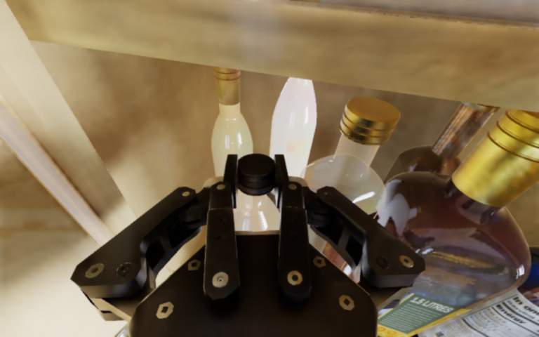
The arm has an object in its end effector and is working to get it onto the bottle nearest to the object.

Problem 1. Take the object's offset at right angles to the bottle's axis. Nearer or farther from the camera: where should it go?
farther
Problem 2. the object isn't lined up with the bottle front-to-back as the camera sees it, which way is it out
forward, toward the camera
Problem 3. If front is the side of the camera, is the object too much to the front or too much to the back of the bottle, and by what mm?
Too much to the front, 1.8 mm.
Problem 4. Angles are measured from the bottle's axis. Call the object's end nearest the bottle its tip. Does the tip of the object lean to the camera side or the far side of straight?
It leans to the camera side, by 7°.
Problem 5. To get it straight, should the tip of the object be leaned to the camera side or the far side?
Lean it 7° to the far side.
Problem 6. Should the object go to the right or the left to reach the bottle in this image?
The left
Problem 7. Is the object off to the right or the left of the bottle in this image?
The right
